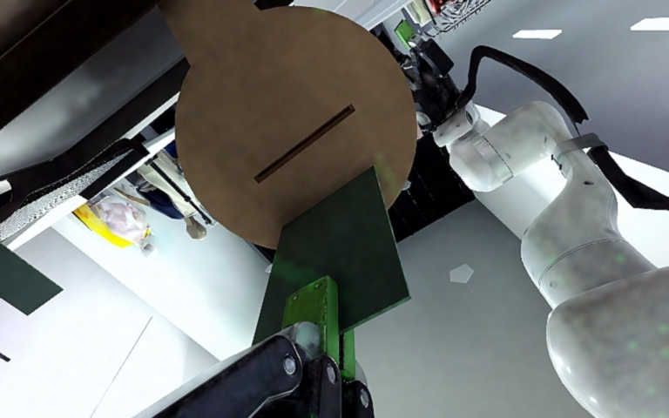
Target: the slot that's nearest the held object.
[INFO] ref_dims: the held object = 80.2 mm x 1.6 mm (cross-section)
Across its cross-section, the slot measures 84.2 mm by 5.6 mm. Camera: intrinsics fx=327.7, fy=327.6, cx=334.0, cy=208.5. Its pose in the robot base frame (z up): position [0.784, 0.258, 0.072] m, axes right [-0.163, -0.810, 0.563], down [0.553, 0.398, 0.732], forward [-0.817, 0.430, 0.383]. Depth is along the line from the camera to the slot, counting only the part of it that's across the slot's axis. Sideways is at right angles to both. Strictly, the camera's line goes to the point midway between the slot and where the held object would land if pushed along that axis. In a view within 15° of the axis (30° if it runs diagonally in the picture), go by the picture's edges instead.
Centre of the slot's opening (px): (304,144)
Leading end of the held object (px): (326,198)
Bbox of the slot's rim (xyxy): [253, 103, 355, 183]
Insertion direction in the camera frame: [-0.18, -0.34, 0.92]
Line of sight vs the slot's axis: 10.5°
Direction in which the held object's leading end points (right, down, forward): [0.00, -0.49, 0.87]
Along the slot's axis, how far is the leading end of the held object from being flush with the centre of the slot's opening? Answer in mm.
Unclear when looking along the axis: about 7 to 31 mm. A look from the side would help.
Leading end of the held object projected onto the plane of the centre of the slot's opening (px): (323,193)
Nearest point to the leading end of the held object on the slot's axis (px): (306,147)
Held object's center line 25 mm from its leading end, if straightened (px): (332,210)
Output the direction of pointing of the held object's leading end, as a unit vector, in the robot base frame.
[-0.98, 0.18, -0.02]
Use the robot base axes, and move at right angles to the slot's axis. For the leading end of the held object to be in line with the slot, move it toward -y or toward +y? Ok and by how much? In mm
9.0 mm -y
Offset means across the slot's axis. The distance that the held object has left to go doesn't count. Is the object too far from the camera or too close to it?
Too far from the camera, by 37.9 mm.
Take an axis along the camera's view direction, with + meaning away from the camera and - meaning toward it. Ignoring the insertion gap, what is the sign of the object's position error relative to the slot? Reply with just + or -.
+
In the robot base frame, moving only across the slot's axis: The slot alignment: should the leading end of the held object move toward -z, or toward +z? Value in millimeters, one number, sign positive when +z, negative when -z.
-36.8
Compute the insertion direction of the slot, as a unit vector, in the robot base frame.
[-0.91, 0.41, 0.00]
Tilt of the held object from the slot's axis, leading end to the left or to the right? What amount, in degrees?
13.5° right
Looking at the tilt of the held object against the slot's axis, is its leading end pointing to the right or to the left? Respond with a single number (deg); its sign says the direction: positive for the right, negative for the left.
13.5
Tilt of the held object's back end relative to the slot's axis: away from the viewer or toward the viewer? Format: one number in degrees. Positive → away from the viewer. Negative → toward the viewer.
3.3
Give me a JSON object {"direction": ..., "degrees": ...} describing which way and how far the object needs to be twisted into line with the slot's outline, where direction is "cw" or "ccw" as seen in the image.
{"direction": "cw", "degrees": 2.6}
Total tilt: 13.9°
